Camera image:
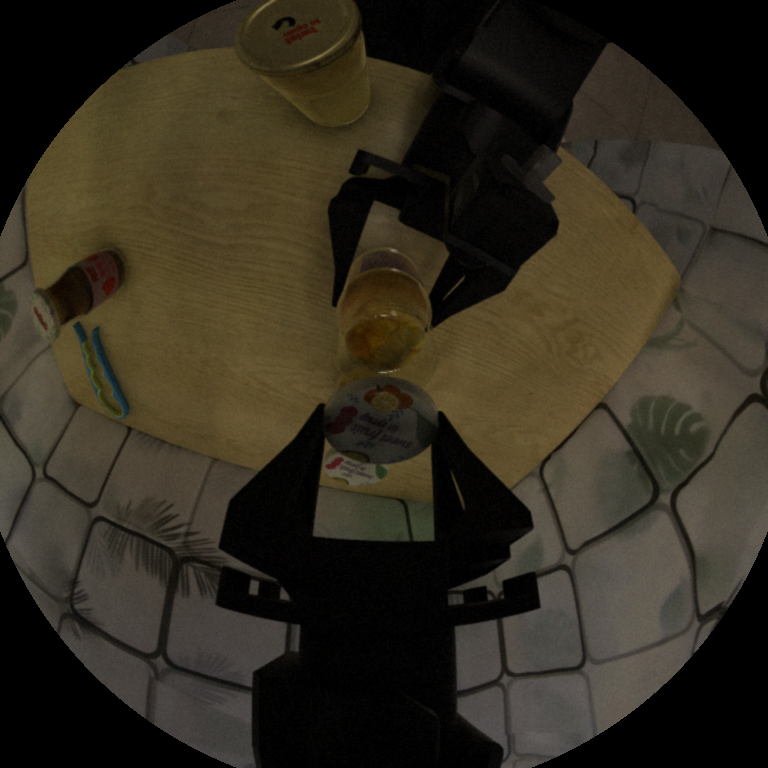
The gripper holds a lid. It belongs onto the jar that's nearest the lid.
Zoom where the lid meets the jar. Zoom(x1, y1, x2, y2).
zoom(270, 240, 500, 470)
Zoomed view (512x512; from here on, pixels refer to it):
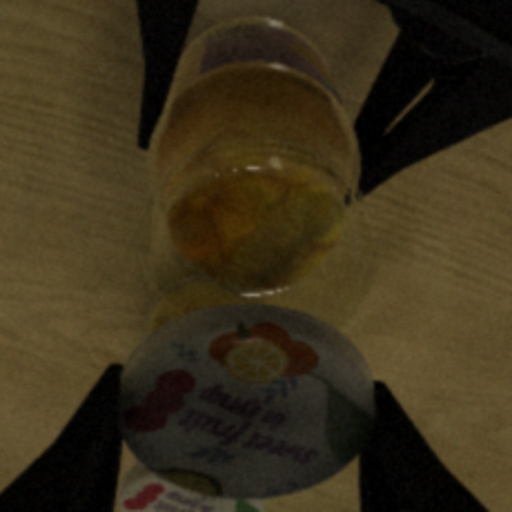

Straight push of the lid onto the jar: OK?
Not yet. Shift the lid 3.1 mm right and 26.9 mm toward the camera. Then push it straight on.
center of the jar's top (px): [257, 272]
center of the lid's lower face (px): [246, 402]
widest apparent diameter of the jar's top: 242 px
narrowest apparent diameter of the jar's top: 197 px
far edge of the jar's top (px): [258, 361]
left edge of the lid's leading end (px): [119, 403]
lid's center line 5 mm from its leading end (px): [246, 418]
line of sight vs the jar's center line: 35°
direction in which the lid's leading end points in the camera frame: [-0.01, -0.64, 0.77]

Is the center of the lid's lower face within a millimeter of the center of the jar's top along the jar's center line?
no
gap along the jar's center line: 13.9 mm
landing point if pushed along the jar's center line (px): [245, 361]
